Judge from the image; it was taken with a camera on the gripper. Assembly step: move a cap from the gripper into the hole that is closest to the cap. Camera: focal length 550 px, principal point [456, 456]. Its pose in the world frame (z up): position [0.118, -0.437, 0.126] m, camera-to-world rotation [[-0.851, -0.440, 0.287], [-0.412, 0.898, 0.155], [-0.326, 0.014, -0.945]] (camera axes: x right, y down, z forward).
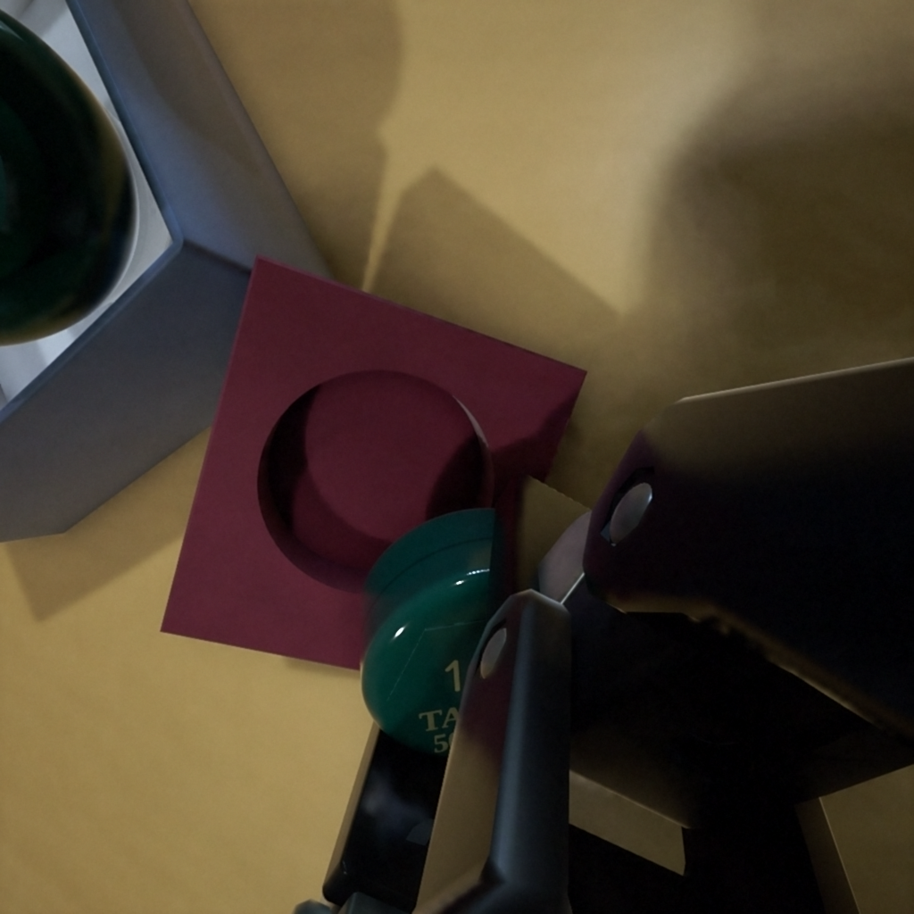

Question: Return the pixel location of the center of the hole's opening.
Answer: [379, 487]

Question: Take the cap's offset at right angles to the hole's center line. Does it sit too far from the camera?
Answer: Yes.

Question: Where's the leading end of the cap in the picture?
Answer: [469, 598]

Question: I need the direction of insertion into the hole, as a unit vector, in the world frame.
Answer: [0.52, 0.00, -0.86]

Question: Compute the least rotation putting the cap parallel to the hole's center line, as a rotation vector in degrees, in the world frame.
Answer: [10, 8, 6]

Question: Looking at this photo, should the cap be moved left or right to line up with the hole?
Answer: It should be moved left.

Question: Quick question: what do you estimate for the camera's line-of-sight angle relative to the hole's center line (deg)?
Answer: 17.0°

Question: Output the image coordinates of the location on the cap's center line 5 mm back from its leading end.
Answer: [475, 618]

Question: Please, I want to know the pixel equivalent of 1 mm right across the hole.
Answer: 5.6

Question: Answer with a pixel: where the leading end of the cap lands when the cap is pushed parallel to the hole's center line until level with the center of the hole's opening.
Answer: [462, 579]

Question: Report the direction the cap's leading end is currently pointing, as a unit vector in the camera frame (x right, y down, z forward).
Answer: [-0.19, -0.46, 0.87]

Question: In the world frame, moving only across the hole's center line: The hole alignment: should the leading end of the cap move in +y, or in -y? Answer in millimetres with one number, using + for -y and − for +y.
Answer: 11.2

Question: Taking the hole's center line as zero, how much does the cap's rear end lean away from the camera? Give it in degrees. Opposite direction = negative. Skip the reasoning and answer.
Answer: 13.9

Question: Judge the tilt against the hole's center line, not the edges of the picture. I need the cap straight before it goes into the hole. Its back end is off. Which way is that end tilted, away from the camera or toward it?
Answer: Away from the camera.

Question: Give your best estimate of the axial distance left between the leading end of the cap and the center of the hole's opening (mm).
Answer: 7.4 mm

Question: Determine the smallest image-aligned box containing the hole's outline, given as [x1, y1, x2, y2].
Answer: [257, 369, 494, 594]

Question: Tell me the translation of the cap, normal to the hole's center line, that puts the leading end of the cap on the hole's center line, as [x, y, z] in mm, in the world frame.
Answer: [18.8, -11.2, 11.3]
